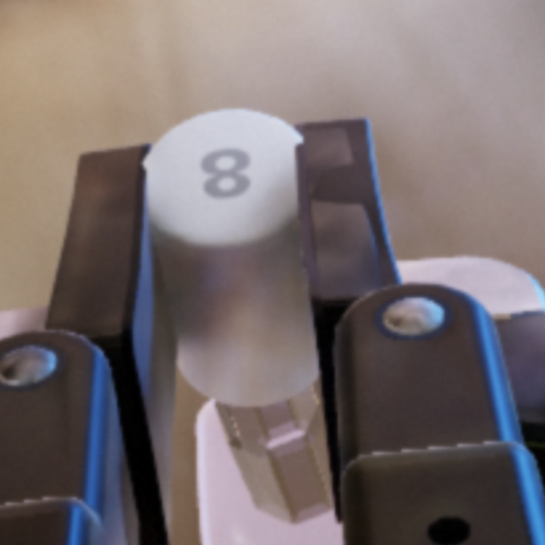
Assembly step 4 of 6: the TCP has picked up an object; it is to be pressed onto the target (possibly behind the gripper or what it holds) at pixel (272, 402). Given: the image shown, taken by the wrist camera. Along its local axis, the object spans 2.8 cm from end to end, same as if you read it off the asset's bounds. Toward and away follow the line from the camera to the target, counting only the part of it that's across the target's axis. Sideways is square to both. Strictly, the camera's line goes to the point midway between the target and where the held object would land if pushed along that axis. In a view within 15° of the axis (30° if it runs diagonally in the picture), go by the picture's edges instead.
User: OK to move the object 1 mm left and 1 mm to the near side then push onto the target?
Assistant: Not yet. Swing the object's rear end 6 deg left and 10 deg to the near side, pivoting on its bottom. Then make that move, and guide it straight on.
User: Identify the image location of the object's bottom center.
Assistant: [255, 335]
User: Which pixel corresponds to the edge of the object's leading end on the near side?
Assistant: [281, 402]
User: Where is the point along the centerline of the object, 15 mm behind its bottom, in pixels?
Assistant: [239, 251]
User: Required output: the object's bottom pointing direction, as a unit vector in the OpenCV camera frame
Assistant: [0.07, 0.71, 0.70]
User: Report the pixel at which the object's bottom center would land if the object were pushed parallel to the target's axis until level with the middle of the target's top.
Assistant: [274, 388]
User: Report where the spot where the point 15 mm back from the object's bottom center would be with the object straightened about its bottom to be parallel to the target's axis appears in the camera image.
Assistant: [233, 276]
